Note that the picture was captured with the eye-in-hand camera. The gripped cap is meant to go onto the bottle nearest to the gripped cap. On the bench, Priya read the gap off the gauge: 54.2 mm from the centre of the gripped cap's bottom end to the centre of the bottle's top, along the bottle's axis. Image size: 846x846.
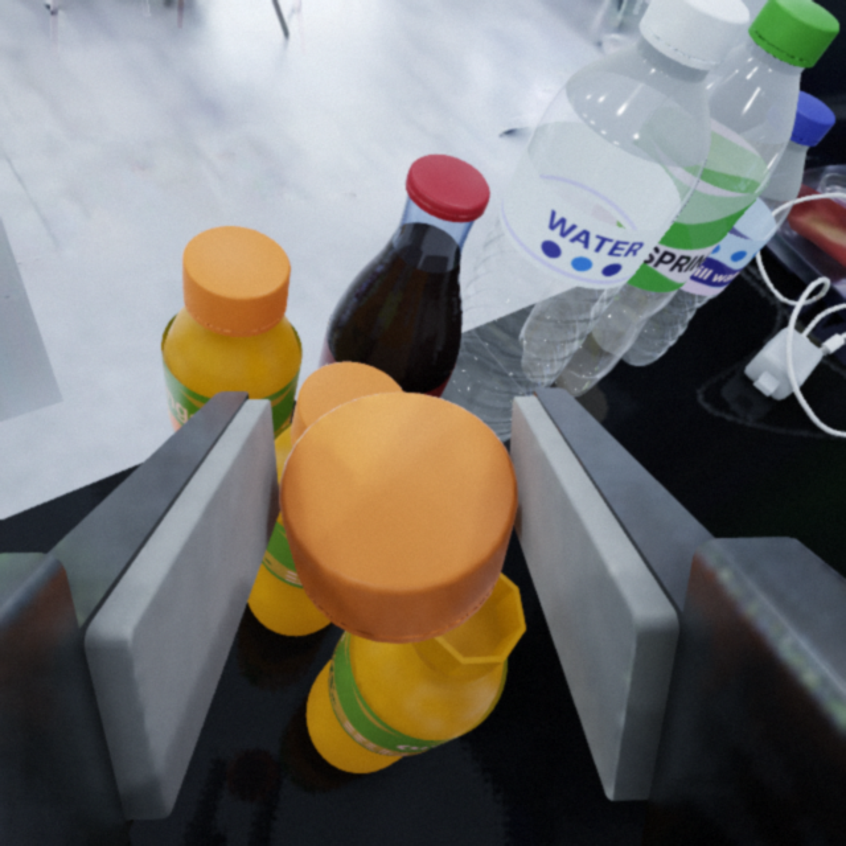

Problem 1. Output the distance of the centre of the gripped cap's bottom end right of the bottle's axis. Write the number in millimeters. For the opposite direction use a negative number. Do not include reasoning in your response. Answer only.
-32.1
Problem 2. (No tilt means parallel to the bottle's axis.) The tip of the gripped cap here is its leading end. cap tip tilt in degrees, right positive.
14
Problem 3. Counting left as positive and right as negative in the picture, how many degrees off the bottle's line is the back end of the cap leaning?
14°
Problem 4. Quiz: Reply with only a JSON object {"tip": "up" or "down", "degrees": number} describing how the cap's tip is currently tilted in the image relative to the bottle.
{"tip": "down", "degrees": 4}
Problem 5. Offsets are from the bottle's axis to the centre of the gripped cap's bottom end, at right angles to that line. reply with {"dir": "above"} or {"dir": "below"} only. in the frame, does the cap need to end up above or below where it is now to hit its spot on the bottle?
{"dir": "above"}
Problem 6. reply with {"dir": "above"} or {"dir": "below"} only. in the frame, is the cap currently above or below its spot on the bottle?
{"dir": "below"}
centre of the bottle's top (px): (475, 609)
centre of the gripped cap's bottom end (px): (399, 539)
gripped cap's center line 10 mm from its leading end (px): (399, 507)
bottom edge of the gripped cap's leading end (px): (397, 645)
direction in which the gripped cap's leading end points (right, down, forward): [-0.03, 0.61, 0.79]
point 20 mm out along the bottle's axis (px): (506, 581)
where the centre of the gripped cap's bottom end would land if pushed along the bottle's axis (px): (342, 633)
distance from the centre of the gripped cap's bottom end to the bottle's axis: 33.1 mm
